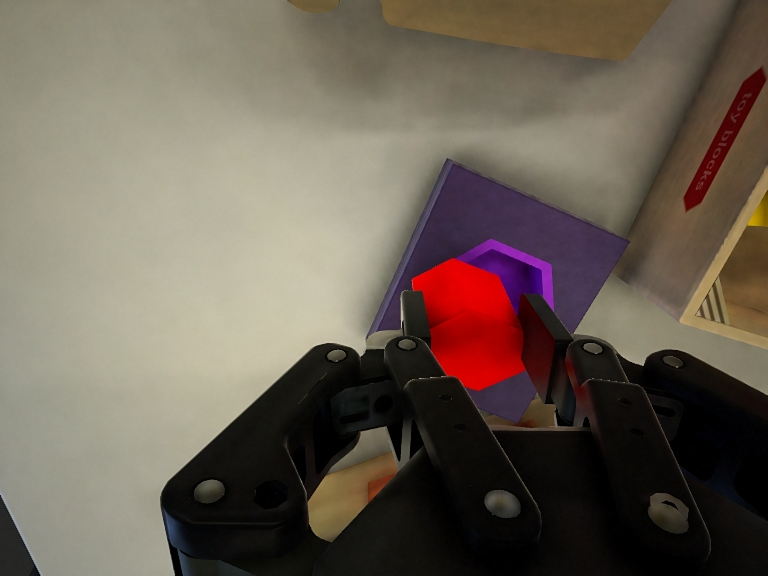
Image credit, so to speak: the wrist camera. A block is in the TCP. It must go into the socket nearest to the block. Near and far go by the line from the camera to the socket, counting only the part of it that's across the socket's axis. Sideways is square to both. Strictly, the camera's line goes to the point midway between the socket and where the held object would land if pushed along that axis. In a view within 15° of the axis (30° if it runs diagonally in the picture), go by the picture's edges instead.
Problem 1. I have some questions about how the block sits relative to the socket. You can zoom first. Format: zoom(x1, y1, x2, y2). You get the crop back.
zoom(250, 110, 590, 450)
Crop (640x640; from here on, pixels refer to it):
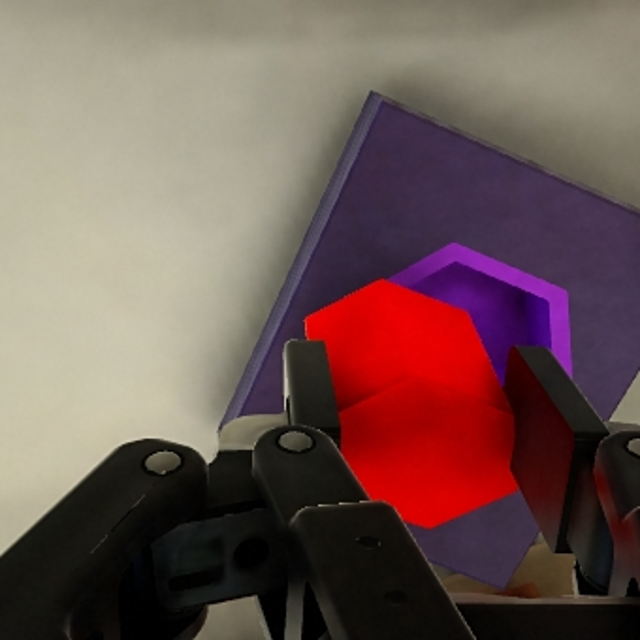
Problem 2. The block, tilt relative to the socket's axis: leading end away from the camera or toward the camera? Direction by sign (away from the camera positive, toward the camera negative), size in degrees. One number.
-10
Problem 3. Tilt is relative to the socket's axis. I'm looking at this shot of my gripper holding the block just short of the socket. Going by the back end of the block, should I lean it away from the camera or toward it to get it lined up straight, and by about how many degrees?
Toward the camera, 10°
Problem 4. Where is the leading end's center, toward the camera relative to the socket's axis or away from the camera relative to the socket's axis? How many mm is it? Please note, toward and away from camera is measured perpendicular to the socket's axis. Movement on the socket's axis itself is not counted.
toward, 10.7 mm
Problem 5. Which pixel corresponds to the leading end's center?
x=390, y=348
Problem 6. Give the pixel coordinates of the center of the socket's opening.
x=463, y=346
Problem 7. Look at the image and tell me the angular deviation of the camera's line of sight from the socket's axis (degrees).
23°
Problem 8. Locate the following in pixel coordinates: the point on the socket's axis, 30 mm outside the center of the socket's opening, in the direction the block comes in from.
x=491, y=398
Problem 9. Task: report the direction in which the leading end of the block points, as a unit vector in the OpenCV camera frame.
[-0.01, -0.50, 0.87]
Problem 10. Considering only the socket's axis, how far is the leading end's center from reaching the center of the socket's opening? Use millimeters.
10.4 mm
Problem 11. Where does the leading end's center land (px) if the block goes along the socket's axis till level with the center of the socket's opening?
x=385, y=332
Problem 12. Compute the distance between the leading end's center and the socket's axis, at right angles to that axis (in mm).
18.6 mm
